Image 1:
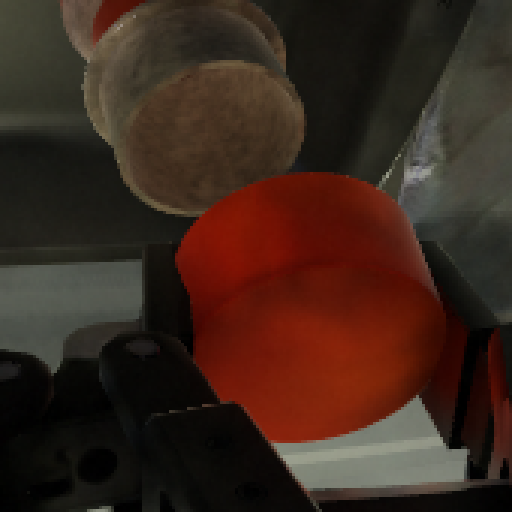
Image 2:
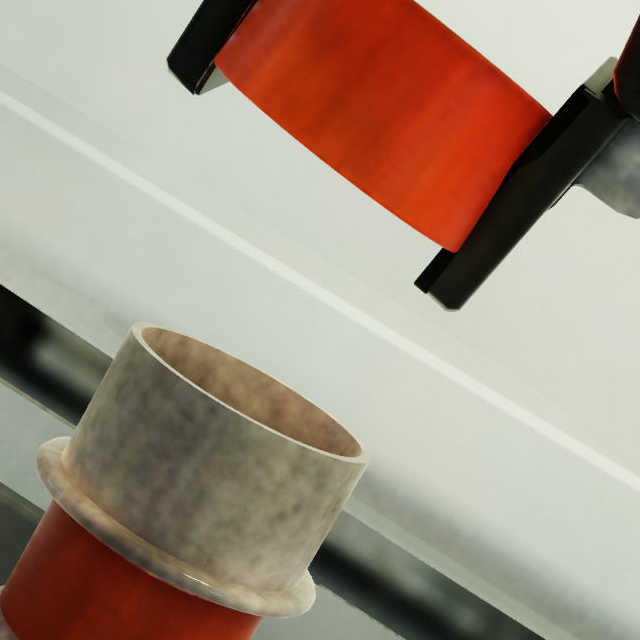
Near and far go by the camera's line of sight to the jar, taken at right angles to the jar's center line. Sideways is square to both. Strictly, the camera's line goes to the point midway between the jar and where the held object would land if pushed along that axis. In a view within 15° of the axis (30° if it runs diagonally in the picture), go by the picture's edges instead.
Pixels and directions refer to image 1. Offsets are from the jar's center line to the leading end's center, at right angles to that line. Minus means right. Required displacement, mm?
4.2 mm
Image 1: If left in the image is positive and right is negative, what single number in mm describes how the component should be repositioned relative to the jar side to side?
+4.2 mm
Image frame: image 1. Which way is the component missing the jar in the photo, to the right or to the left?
It's missing it to the right.
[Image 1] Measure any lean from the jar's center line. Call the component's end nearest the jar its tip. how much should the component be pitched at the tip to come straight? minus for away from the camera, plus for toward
+5°
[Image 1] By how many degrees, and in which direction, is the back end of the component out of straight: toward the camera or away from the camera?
5°, toward the camera
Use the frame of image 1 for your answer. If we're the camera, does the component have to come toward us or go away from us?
toward us
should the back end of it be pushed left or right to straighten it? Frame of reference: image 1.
right
